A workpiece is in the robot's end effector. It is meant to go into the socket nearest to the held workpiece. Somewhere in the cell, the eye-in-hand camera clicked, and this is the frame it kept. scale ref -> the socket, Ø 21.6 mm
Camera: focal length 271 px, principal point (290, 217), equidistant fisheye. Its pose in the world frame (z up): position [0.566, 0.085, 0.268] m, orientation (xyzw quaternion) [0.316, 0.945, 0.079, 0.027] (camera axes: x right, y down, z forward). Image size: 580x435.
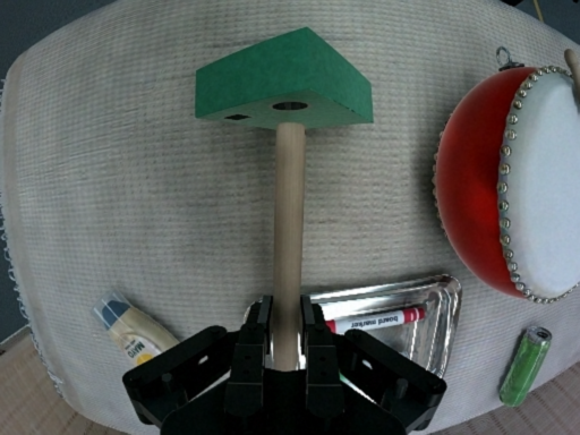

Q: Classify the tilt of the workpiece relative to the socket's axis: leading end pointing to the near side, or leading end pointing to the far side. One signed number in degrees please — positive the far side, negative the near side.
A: -0.2
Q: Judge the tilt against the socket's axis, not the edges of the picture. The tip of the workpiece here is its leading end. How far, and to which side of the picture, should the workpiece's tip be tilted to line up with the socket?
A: 3.2° to the left
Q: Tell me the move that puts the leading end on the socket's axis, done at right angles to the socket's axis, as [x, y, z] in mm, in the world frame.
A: [0.3, -0.2, -9.7]
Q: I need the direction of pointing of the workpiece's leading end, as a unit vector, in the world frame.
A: [-0.62, -0.78, 0.00]
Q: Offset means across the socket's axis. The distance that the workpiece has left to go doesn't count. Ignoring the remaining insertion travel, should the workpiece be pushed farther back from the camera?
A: Yes.
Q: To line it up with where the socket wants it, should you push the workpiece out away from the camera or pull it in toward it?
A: Push out
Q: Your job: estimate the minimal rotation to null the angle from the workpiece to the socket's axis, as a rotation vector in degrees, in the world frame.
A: [0, 0, 3]
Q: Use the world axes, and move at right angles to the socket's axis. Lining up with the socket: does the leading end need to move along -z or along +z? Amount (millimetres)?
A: Can't tell exactly from this view: somewhere between 15.0 mm -z and 3.0 mm -z. A closer look or another angle would help.
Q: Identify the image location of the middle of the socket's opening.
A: (290, 106)
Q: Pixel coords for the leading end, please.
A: (291, 124)
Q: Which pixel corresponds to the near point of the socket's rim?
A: (289, 101)
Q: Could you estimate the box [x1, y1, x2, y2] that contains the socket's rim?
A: [272, 101, 307, 110]
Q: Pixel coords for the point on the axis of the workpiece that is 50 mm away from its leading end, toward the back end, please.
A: (289, 211)
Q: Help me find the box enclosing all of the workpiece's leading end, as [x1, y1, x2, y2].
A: [276, 121, 305, 126]
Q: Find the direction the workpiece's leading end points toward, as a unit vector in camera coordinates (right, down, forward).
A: [0.03, -0.98, -0.17]
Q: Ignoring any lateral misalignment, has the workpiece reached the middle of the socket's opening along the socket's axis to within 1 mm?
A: No
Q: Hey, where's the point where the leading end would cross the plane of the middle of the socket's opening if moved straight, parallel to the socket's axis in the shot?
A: (290, 102)
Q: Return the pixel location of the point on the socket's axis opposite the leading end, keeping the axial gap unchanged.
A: (290, 126)
